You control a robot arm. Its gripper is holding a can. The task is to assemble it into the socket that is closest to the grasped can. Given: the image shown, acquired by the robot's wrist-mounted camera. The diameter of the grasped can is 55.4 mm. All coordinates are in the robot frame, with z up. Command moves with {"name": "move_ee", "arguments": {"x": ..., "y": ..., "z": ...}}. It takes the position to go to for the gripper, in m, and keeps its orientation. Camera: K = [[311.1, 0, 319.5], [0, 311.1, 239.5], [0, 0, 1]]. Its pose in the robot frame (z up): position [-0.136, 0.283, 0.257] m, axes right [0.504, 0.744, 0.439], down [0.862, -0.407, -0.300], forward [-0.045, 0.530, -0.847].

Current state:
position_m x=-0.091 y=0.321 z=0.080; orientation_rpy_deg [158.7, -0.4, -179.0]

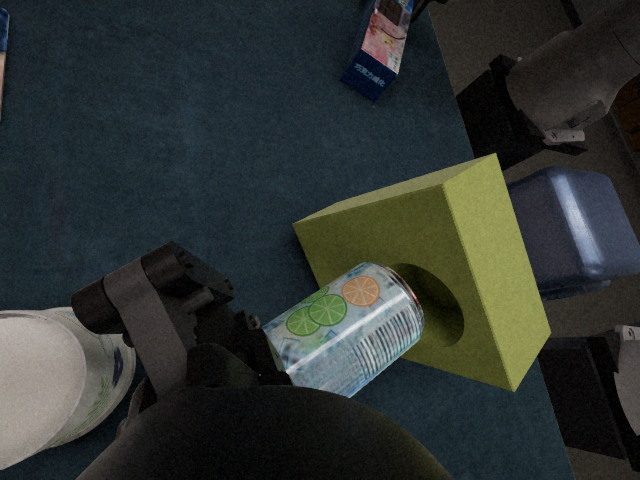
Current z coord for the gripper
0.080
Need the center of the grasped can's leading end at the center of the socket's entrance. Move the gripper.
{"name": "move_ee", "arguments": {"x": -0.079, "y": 0.329, "z": 0.087}}
